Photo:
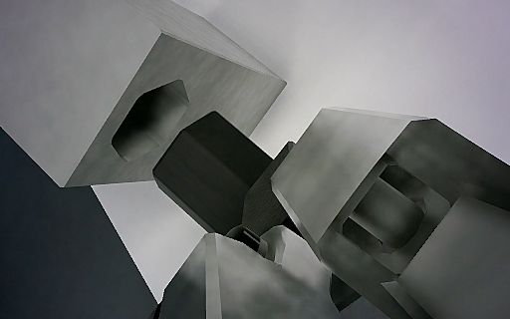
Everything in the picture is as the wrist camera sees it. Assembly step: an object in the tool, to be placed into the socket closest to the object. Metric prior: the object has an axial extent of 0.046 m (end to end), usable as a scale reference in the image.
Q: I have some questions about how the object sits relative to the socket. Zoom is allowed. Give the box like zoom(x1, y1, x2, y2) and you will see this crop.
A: zoom(90, 0, 320, 230)
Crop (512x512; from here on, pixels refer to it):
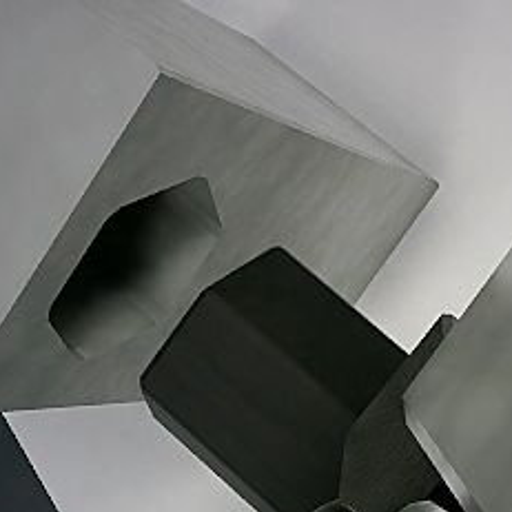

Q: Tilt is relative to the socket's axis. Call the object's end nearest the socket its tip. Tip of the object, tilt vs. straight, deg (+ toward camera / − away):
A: 7°

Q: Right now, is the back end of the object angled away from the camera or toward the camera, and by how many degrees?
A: Away from the camera, 7 degrees

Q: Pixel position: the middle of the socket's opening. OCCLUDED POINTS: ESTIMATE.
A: [140, 270]

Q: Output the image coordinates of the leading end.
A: [210, 327]

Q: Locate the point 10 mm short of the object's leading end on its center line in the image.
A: [283, 392]

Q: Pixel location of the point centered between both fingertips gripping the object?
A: [371, 456]

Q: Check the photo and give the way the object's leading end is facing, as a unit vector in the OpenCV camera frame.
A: [-0.75, -0.64, 0.17]

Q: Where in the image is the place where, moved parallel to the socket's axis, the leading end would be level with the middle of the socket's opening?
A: [143, 268]
